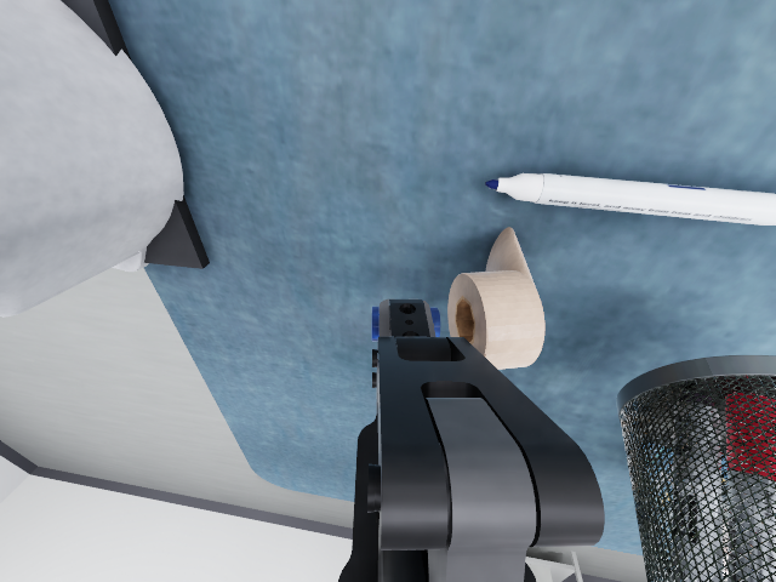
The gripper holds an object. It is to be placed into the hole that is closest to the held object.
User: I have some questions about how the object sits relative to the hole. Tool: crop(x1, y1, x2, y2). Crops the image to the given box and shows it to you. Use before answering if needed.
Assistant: crop(360, 270, 500, 410)
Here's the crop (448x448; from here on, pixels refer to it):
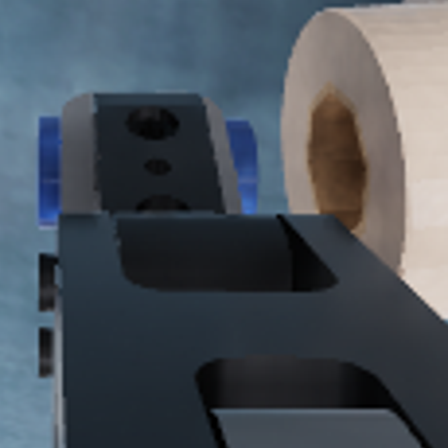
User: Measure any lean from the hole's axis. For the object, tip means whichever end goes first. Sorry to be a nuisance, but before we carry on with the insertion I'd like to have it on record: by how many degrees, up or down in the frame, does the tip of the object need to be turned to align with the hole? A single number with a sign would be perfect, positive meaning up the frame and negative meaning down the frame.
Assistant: +4°
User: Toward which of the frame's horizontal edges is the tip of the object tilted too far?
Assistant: Toward the bottom edge
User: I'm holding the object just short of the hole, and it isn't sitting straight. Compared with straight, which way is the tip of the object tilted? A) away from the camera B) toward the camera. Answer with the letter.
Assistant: B
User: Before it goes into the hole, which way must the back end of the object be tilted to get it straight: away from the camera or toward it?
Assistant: The back end must be tilted 5° toward the camera.
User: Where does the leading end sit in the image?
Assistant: (248, 171)
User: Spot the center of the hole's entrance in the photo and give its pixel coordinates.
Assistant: (334, 165)
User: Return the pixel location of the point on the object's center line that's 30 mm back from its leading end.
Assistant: (45, 171)
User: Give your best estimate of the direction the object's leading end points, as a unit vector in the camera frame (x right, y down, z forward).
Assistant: [1.00, 0.00, 0.05]
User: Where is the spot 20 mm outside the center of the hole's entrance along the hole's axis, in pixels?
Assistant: (202, 175)
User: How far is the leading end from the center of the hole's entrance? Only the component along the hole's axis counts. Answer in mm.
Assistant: 12.0 mm
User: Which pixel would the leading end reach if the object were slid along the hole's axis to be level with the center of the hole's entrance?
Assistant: (325, 165)
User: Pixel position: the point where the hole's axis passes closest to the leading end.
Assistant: (256, 171)
